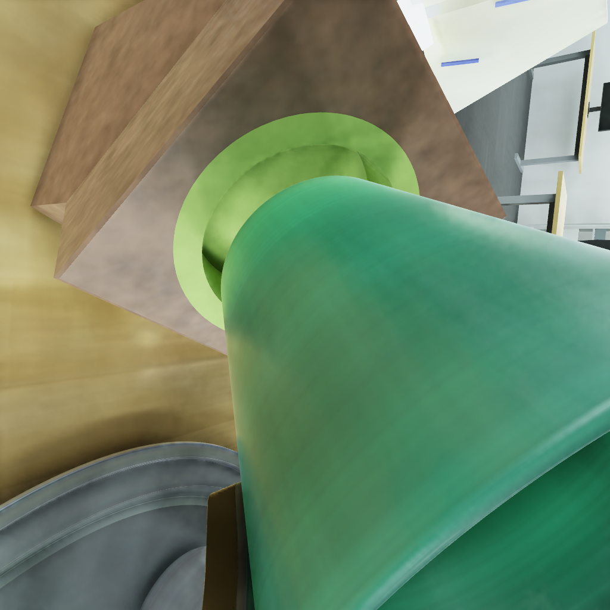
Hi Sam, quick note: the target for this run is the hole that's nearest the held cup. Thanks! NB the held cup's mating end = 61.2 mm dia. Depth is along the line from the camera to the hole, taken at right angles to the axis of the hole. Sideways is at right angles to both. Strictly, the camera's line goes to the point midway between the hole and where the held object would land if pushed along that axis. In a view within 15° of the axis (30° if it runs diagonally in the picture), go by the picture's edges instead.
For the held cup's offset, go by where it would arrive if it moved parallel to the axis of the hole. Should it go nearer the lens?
No
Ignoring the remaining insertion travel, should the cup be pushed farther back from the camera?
Yes.
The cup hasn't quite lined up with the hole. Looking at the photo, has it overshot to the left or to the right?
It has overshot to the left.
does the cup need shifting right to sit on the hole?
yes
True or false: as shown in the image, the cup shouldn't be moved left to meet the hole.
True
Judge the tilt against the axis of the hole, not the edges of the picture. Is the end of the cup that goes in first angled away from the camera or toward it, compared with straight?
away
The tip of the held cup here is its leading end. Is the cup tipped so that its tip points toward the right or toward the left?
Its tip points toward the left.
